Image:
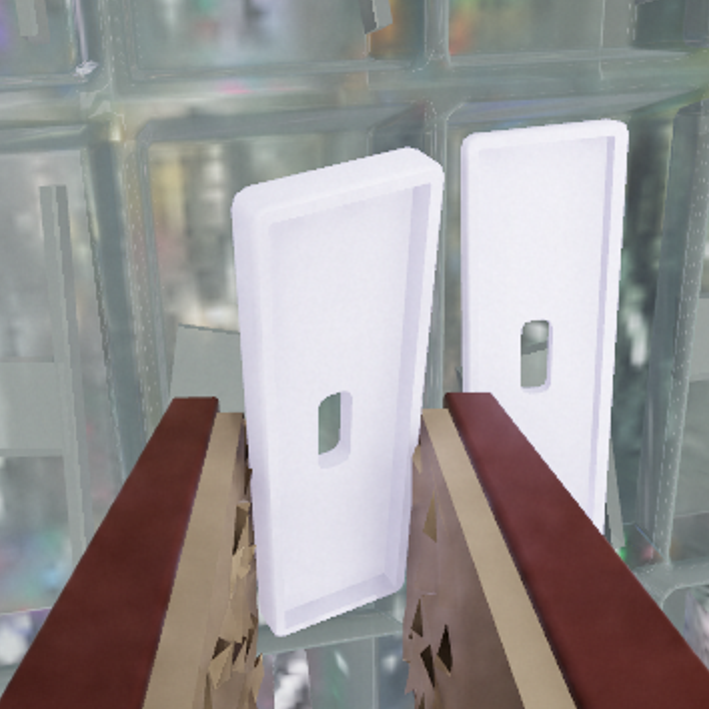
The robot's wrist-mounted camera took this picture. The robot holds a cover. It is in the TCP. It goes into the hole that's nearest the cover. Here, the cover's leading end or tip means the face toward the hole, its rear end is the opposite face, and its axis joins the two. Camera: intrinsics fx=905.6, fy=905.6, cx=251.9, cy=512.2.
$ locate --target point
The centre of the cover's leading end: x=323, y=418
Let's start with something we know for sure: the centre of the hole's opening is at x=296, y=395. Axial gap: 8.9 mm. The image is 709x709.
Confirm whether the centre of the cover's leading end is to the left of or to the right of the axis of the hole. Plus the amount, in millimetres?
0 mm
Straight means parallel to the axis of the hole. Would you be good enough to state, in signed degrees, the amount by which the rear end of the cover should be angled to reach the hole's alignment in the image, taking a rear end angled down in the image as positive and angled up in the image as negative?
-20°
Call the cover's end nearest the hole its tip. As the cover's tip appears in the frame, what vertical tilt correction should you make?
Tip tilted down
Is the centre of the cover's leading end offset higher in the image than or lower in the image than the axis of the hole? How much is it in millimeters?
0 mm
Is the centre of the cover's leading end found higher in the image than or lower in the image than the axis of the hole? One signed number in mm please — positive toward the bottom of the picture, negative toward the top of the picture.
0
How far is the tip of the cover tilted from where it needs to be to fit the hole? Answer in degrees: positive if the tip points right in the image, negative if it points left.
-13°
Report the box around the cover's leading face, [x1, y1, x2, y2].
[226, 140, 418, 613]
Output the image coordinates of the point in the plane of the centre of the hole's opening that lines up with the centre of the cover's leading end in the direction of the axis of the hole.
x=292, y=390
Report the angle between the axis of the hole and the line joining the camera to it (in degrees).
20
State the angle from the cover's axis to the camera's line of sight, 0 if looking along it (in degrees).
46
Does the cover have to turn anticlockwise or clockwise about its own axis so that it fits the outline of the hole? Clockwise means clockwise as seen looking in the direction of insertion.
Clockwise
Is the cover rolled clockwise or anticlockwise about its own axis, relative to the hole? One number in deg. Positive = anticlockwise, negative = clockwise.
7
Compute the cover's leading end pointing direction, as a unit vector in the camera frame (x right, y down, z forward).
[-0.41, -0.62, 0.67]
